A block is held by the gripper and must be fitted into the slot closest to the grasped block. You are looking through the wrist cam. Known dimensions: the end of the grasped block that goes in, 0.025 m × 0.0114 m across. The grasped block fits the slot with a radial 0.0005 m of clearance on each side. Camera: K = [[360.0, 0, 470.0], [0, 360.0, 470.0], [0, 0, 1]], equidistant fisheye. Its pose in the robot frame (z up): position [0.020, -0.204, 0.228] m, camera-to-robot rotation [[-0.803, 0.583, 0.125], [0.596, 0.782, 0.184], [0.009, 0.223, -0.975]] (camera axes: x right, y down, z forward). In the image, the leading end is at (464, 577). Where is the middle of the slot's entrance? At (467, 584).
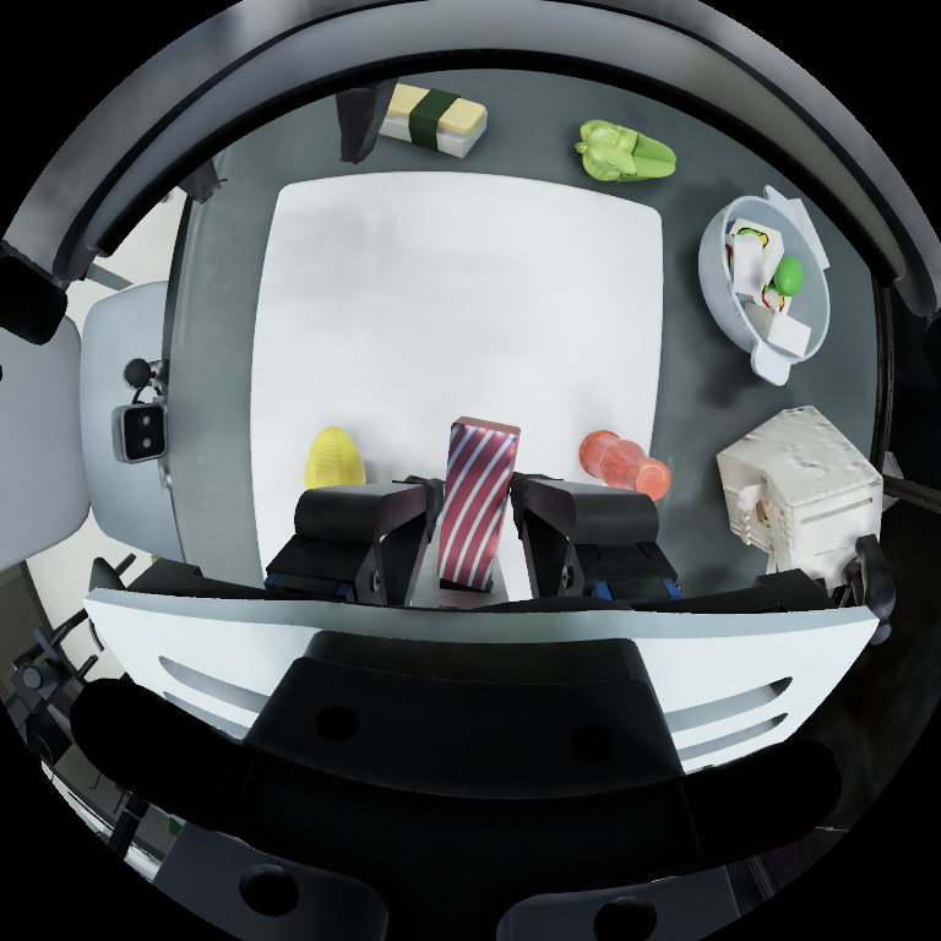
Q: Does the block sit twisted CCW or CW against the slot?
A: It sits twisted 17° CW.
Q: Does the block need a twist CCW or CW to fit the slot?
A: It needs a 17° twist CCW.
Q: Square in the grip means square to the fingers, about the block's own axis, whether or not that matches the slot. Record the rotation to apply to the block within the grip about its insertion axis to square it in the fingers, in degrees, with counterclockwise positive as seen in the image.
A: +14°
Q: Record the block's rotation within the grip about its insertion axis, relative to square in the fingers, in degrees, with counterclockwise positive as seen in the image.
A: -14°
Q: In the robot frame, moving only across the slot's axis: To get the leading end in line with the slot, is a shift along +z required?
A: yes
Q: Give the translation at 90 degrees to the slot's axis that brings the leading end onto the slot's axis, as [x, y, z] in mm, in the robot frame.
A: [-1.1, 1.0, 2.8]
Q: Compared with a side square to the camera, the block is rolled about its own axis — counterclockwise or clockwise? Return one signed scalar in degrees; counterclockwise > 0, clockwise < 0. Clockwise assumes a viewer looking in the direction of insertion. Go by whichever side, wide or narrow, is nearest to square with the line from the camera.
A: -11
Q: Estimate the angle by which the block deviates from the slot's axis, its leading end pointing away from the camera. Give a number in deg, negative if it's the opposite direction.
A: 12
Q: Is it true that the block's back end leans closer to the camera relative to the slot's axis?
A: yes
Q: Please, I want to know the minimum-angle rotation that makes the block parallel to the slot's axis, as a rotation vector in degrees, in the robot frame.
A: [9, -8, -1]
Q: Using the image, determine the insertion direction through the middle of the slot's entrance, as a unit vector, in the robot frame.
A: [0.70, 0.72, 0.00]
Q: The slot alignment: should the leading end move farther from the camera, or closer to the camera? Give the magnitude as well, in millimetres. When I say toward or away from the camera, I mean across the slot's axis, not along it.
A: closer, 2.6 mm
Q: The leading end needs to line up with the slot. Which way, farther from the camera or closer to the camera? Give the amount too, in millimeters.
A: closer, 2.6 mm
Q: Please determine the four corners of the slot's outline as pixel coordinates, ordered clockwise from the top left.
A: (440, 575), (492, 580), (495, 593), (439, 588)
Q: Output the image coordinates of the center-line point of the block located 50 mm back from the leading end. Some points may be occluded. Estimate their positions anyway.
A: (478, 485)
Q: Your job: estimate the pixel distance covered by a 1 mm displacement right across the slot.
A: 2.1
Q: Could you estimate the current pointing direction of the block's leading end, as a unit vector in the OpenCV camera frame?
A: [-0.12, 0.90, 0.42]
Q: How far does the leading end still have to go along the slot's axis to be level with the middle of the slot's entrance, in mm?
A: 2.3 mm
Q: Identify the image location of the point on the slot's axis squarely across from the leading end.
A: (467, 580)
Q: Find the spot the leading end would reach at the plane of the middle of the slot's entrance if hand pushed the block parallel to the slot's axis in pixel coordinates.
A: (464, 581)
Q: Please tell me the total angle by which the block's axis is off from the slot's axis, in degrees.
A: 12 degrees
